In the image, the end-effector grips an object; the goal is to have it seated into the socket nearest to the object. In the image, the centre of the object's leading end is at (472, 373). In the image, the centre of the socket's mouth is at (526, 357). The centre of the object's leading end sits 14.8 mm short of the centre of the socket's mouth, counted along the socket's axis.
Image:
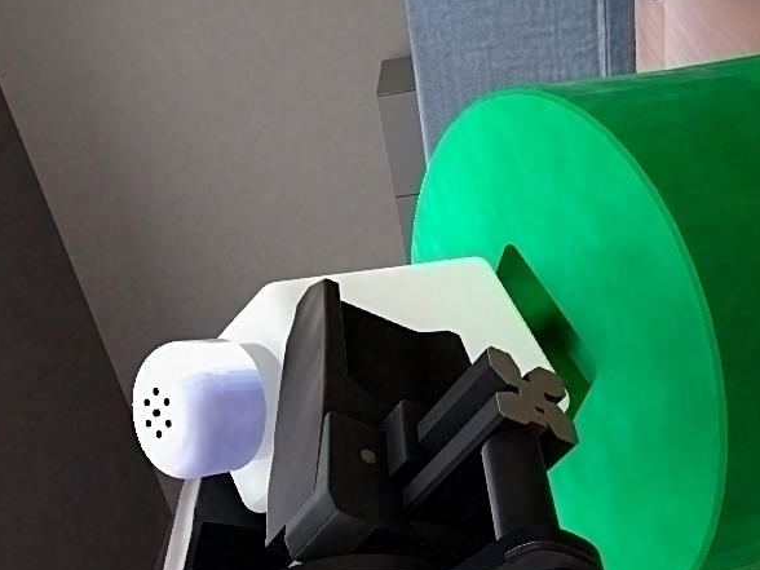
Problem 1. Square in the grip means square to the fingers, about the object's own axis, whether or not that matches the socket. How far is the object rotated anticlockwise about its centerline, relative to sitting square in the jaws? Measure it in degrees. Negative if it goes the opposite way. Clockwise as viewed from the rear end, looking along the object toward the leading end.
-7

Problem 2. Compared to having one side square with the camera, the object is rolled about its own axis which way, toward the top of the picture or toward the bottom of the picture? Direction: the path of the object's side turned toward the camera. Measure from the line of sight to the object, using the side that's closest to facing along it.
up

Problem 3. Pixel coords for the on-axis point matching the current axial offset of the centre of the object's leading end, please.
(464, 371)

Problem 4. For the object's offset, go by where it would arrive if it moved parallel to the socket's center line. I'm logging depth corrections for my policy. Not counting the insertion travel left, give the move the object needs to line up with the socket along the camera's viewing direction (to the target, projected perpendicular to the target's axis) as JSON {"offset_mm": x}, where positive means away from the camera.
{"offset_mm": 3.5}

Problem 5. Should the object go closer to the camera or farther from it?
Farther

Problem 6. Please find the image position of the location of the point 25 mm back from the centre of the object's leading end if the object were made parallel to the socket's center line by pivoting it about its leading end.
(360, 398)

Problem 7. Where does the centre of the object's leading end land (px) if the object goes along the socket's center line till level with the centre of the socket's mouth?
(535, 359)

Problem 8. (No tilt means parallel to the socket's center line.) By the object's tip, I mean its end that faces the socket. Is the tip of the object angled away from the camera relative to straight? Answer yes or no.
yes

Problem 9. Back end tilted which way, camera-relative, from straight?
Toward the camera.

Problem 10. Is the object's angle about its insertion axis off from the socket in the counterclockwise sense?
No.

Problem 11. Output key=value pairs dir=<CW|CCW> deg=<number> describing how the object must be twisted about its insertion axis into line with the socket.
dir=CCW deg=11

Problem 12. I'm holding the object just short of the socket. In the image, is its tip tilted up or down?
Down

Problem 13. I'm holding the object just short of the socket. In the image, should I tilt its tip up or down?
Up

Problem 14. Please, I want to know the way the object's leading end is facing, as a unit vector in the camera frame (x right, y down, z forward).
[0.75, -0.04, 0.66]

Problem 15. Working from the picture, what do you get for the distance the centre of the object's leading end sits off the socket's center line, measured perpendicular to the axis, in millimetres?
3.6
